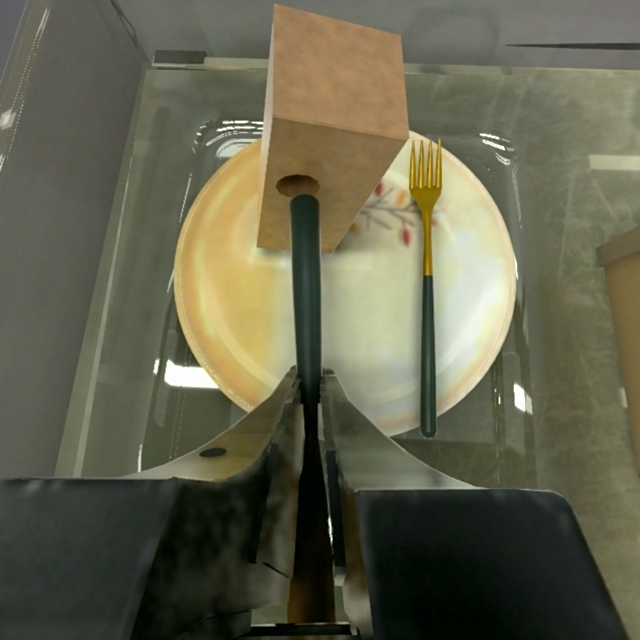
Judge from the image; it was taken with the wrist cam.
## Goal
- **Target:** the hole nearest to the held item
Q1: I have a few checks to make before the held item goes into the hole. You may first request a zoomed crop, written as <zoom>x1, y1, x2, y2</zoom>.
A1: <zoom>240, 140, 390, 290</zoom>
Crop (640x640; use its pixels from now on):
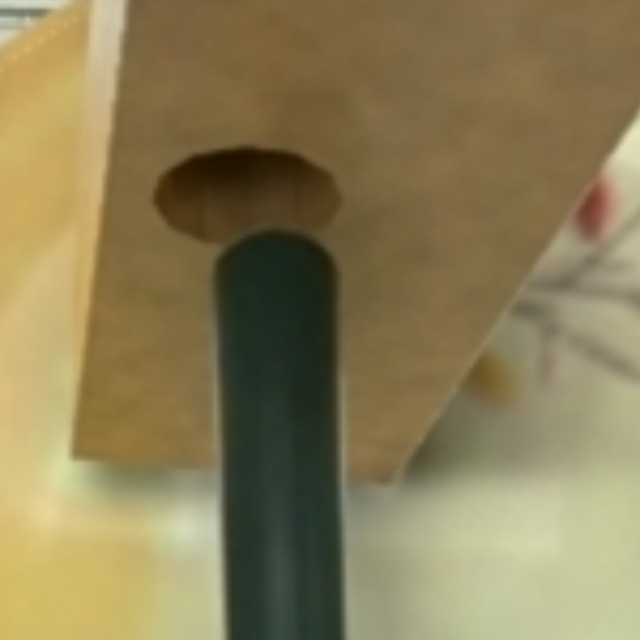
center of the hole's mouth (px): (247, 200)
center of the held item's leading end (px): (274, 242)
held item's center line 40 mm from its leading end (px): (284, 603)
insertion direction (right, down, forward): [-0.02, -0.98, 0.21]
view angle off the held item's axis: 55.7 degrees
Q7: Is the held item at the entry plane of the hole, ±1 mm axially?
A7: yes
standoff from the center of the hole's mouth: 1 mm
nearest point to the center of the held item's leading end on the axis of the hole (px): (247, 207)
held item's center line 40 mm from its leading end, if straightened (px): (277, 607)
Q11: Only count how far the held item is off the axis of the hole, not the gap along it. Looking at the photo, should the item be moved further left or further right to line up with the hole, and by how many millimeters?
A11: Further left, 3 mm
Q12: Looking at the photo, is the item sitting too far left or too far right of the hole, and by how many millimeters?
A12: Too far right, 3 mm
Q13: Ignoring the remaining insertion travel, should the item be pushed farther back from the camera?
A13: No.
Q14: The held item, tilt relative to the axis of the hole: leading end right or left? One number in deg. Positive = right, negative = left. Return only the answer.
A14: -1.0
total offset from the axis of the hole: 7 mm
